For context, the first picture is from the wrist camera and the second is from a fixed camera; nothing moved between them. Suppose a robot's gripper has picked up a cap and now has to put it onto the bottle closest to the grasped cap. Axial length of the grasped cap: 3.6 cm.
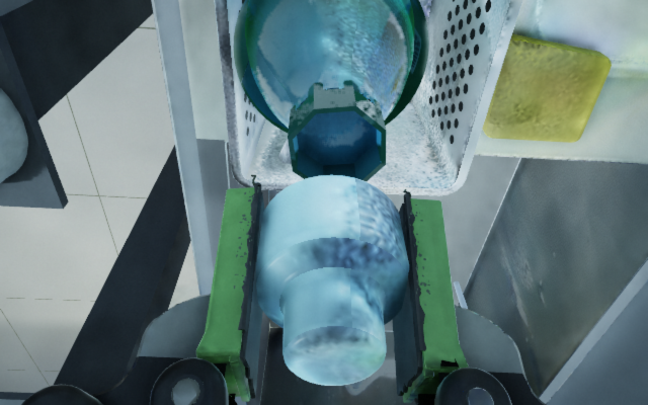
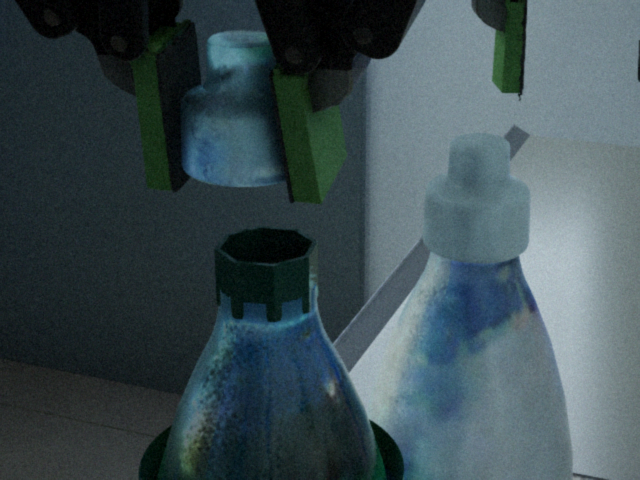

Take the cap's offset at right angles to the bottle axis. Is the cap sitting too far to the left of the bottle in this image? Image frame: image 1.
Yes
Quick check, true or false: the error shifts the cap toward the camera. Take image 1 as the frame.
False
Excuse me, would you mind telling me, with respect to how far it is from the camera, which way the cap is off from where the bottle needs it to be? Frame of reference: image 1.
Too far from the camera
